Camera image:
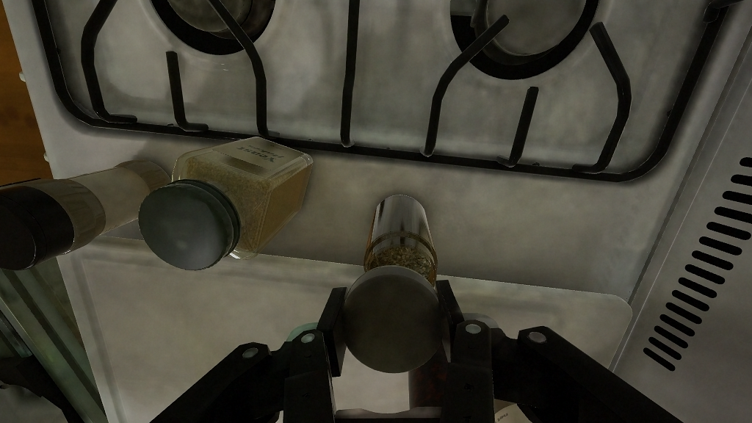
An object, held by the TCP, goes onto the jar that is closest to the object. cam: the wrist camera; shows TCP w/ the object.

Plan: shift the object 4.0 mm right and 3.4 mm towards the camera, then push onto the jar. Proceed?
No. Tilt the object's back end 13° away from the camera, pivoting on its leading end. Then make that move, and slide it straight on.

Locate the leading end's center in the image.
(392, 311)

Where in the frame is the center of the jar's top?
(400, 276)

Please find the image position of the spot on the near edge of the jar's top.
(400, 243)

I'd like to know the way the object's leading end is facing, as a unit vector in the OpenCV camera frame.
[0.07, -0.11, 0.99]

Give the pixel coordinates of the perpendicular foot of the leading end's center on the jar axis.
(400, 305)

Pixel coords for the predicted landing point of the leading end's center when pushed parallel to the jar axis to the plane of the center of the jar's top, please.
(392, 281)
